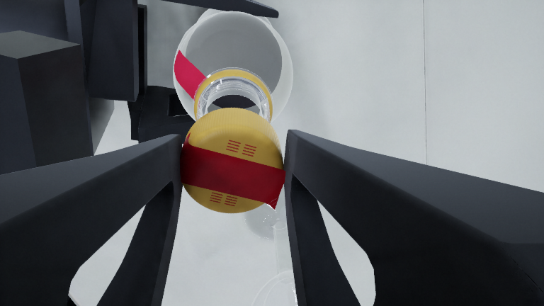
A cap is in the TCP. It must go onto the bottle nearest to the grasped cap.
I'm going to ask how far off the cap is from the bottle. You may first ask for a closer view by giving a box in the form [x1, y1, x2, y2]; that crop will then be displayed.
[140, 90, 310, 260]
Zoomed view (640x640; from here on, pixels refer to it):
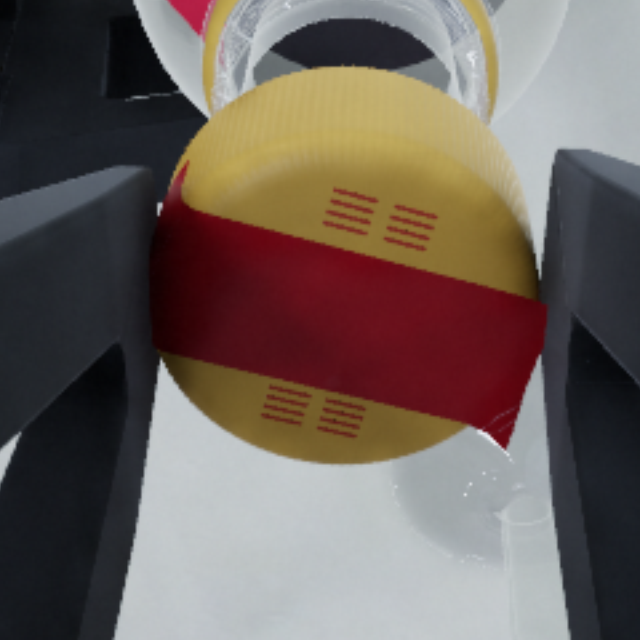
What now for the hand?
It's lined up and straight, so guide it straight on.
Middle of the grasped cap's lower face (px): (348, 235)
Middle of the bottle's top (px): (351, 126)
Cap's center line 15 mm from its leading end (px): (344, 335)
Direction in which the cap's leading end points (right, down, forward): [-0.08, -0.48, 0.87]
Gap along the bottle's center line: 21.0 mm
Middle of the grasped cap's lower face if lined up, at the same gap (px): (348, 231)
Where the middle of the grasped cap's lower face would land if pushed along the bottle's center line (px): (352, 130)
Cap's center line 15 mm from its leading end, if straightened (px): (345, 335)
